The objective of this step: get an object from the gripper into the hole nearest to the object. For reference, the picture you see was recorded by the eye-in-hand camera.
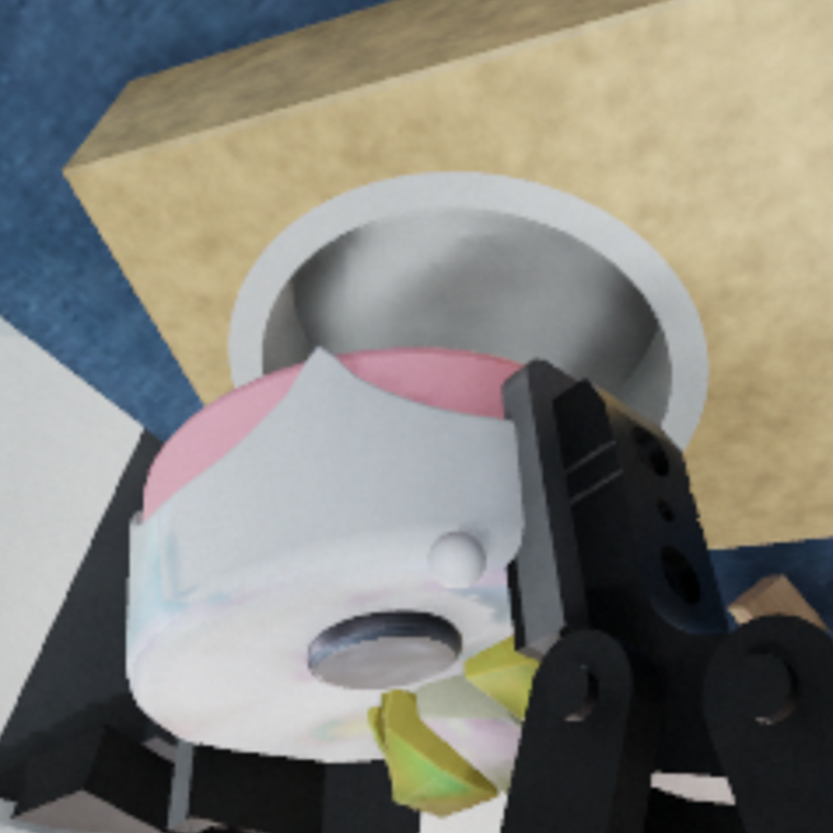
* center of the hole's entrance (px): x=461, y=388
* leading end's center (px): x=380, y=488
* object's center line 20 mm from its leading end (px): x=396, y=612
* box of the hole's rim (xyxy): [262, 207, 670, 524]
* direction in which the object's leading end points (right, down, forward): [-0.12, -0.82, 0.55]
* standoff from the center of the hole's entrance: 33.2 mm
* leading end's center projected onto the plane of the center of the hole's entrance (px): x=408, y=349
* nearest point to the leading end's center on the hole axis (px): x=442, y=529

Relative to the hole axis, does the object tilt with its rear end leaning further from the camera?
yes

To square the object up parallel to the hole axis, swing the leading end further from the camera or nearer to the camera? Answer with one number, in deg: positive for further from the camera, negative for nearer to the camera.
+11

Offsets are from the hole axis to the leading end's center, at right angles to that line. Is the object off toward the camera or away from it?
toward

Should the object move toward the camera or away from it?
away
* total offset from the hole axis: 12.3 mm
